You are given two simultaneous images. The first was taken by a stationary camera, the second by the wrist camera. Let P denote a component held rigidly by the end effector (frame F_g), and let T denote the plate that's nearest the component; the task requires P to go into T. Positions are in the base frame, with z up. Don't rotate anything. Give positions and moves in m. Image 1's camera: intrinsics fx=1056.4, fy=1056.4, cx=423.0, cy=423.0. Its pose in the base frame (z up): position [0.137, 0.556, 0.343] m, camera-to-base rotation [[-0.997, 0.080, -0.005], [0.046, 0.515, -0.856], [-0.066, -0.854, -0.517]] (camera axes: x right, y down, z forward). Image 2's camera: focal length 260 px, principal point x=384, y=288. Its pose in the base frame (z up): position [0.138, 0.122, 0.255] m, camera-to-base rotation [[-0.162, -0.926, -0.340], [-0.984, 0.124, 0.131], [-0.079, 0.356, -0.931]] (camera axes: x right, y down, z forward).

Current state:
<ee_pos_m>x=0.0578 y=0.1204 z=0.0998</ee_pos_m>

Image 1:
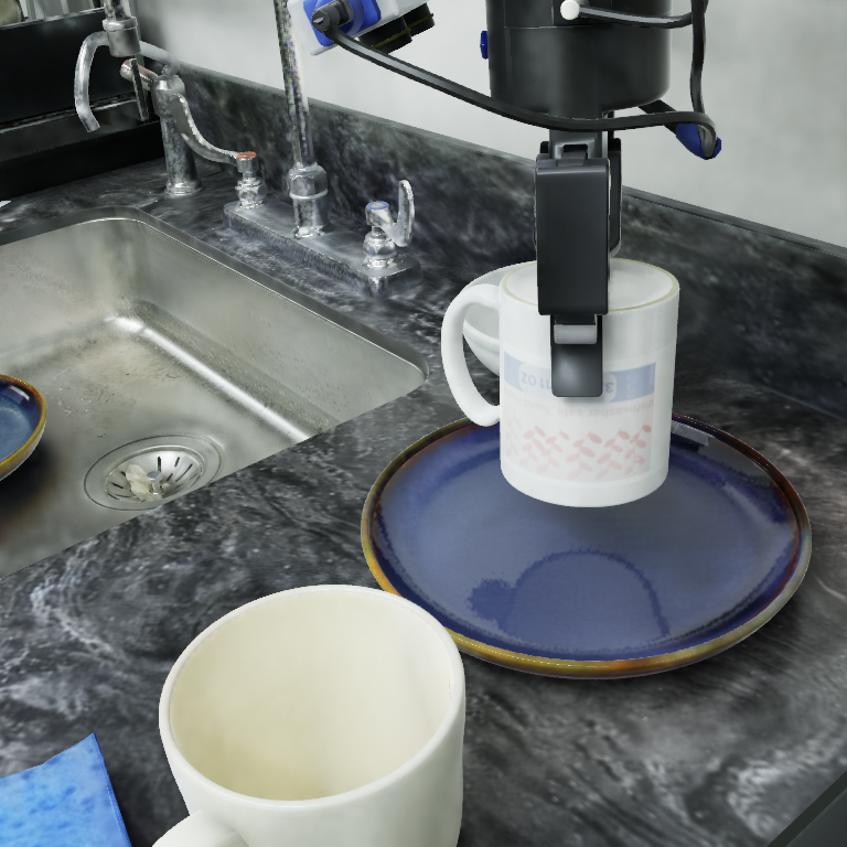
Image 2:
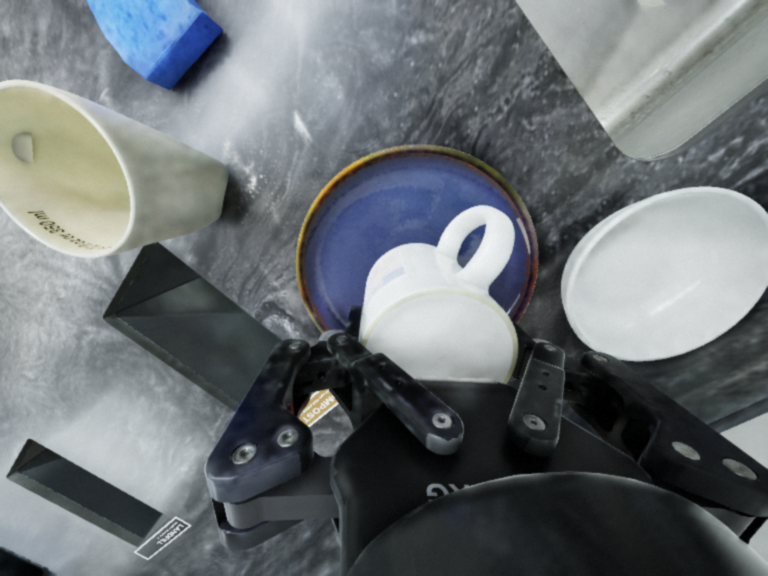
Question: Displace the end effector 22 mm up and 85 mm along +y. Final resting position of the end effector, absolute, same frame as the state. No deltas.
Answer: x=0.0578 y=0.2054 z=0.1218
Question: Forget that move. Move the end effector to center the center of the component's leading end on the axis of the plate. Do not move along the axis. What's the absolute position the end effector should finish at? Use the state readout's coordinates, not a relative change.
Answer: x=0.0595 y=0.1214 z=0.0998
